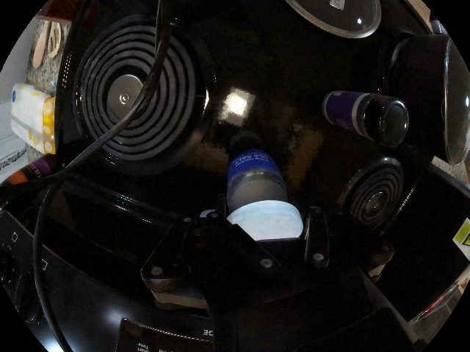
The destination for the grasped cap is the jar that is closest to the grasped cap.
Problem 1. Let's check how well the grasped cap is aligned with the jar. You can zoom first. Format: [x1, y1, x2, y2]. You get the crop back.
[220, 150, 340, 270]
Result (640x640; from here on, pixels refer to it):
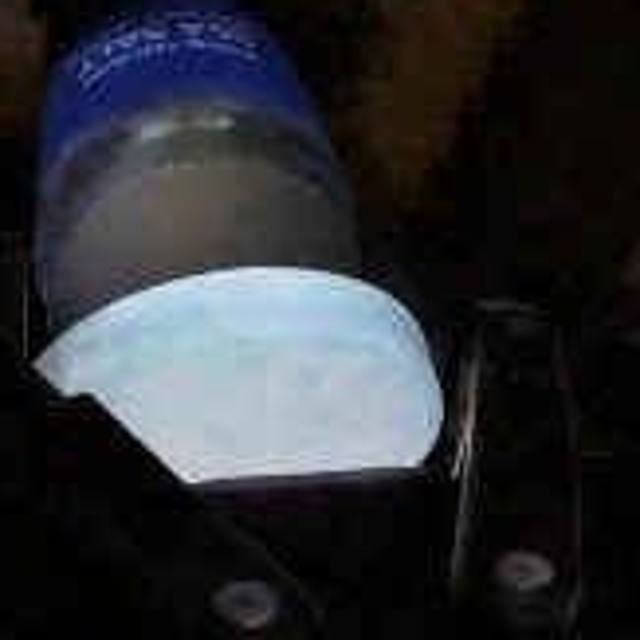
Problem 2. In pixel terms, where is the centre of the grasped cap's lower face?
(224, 405)
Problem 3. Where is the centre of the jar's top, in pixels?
(208, 303)
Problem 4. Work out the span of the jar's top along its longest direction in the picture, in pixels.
320 px
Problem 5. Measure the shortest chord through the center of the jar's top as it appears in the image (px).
254 px
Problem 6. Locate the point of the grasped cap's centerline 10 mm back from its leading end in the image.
(234, 459)
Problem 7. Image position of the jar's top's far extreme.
(230, 417)
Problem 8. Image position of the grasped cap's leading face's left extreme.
(22, 440)
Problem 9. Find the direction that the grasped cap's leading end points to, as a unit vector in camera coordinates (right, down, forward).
[-0.05, -0.64, 0.77]
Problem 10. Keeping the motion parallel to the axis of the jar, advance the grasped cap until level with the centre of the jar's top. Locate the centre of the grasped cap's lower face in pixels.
(205, 304)
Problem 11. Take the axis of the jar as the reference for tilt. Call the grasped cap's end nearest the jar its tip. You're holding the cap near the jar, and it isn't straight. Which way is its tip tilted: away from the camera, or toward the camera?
toward
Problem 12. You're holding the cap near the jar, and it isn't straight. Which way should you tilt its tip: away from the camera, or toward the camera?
away
